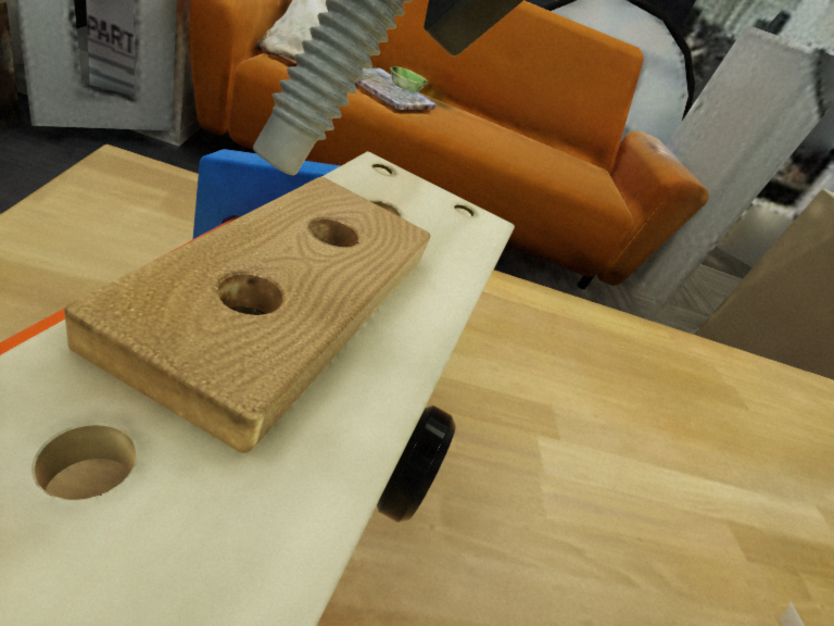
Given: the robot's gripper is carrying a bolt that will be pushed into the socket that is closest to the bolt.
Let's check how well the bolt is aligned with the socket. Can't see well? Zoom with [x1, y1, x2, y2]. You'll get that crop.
[0, 0, 510, 510]
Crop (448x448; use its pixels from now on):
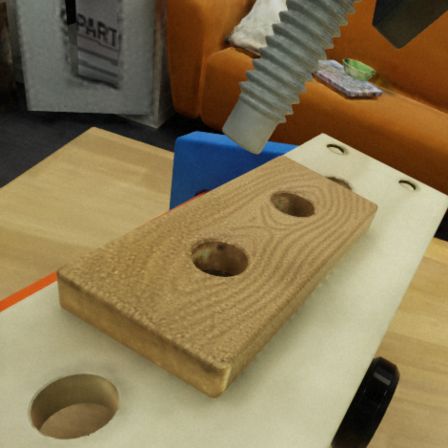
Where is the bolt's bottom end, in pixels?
[240, 143]
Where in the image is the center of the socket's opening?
[220, 257]
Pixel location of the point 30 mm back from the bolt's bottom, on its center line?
[322, 4]
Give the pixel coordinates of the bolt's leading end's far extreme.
[238, 139]
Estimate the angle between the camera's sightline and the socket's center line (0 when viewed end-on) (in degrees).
51 degrees
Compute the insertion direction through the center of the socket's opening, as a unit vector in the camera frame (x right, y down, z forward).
[-0.34, 0.74, 0.59]
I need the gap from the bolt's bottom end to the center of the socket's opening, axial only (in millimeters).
29.6 mm
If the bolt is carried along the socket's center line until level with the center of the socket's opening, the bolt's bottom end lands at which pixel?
[219, 255]
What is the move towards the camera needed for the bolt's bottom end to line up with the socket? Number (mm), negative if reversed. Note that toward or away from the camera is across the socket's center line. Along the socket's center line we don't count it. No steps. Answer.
0.4
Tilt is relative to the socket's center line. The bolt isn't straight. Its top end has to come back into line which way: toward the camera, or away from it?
toward
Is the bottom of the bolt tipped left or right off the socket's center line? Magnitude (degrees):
left, 19 degrees
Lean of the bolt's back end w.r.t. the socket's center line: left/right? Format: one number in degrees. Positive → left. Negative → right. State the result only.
-19
